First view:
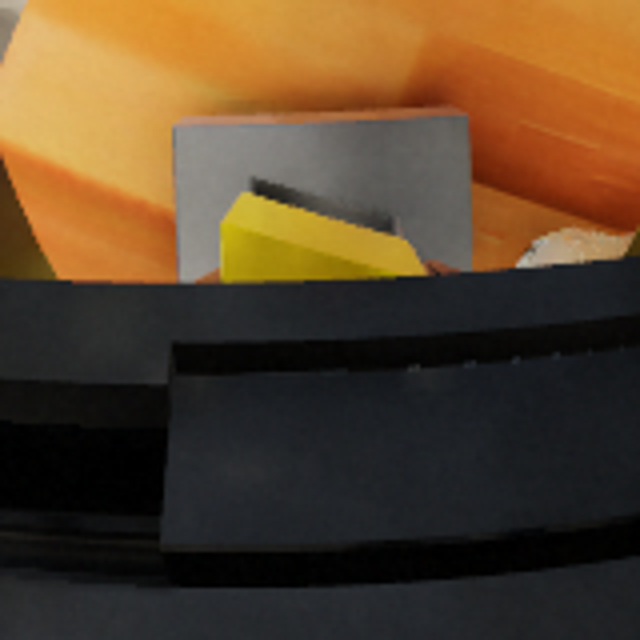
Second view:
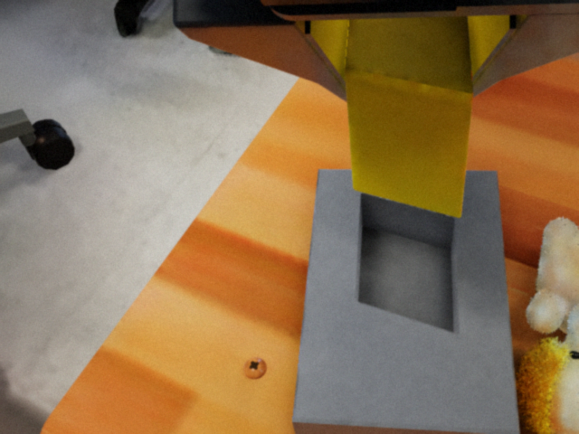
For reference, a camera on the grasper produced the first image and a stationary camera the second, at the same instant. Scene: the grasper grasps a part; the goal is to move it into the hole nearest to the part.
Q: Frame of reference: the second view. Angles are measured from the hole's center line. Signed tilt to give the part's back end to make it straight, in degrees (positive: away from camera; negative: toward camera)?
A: -2.9°

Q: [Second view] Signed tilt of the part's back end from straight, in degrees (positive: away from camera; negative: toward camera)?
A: +2.9°

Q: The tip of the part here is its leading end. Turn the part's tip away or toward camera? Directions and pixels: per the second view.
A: away

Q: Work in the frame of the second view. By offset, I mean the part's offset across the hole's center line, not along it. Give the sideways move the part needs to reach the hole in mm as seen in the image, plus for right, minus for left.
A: +1 mm

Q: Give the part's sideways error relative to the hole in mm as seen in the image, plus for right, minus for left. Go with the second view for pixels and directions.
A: -1 mm

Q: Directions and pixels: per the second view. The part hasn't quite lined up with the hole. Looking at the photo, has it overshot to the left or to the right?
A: It has overshot to the left.

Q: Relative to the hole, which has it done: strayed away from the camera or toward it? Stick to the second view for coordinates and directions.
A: away

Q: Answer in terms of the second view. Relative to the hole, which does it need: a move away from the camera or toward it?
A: toward
